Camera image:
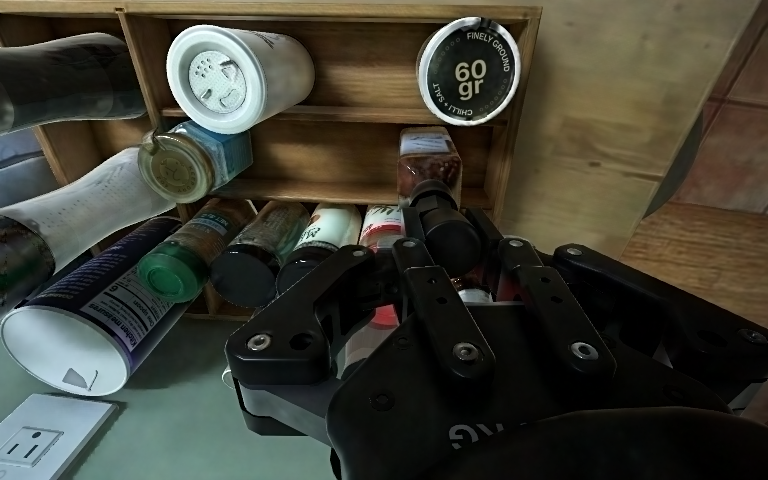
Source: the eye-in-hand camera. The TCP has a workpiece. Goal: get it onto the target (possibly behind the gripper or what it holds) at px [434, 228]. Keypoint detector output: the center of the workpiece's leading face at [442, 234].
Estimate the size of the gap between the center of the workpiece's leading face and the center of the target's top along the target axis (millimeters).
4
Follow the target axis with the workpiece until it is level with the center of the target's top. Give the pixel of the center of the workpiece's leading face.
[441, 230]
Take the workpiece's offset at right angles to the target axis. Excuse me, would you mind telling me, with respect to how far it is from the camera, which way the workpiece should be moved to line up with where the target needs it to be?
Nearer the camera
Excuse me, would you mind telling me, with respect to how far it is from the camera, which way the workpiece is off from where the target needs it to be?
Too far from the camera
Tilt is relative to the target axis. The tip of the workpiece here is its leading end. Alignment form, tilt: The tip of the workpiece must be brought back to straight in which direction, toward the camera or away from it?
The tip must be brought back 6.6° toward the camera.
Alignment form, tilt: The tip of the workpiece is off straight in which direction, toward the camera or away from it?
The tip is off straight by 6.6° away from the camera.
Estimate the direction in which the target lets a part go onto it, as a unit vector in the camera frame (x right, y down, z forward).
[0.06, -0.49, 0.87]
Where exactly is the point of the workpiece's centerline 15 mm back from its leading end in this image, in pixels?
[449, 246]
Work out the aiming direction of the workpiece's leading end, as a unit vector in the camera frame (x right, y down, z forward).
[-0.03, -0.36, 0.93]
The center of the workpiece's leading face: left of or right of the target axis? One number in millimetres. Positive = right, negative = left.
3
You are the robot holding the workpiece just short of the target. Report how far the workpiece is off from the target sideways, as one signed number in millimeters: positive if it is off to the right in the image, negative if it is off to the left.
+3 mm
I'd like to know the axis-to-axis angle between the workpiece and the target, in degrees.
9.6
